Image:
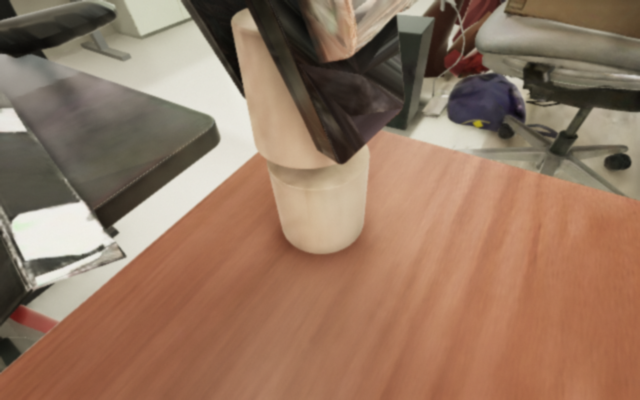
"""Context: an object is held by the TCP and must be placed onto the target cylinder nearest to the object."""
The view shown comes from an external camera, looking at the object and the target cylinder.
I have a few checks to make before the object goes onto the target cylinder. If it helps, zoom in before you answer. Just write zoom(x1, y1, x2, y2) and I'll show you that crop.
zoom(200, 50, 420, 270)
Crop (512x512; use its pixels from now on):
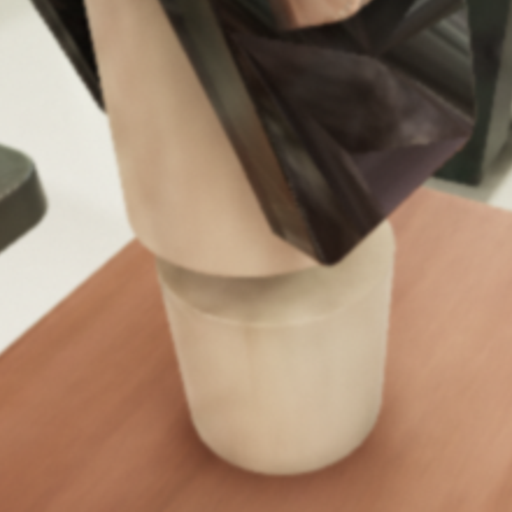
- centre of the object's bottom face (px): [252, 202]
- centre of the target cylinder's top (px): [273, 239]
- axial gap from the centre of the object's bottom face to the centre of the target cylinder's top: 0.0043 m
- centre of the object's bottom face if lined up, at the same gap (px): [270, 209]
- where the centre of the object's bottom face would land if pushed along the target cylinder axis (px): [255, 231]

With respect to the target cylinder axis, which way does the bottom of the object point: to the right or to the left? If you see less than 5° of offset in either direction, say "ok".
ok

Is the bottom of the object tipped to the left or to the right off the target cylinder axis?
left

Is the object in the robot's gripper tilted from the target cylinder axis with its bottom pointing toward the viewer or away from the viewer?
toward

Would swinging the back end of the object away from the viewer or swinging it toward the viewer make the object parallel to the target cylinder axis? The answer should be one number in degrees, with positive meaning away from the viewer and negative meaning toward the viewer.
-2

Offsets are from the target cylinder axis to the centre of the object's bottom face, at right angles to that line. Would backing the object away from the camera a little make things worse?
Yes

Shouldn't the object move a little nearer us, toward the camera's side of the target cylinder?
Yes
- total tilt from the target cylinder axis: 4°
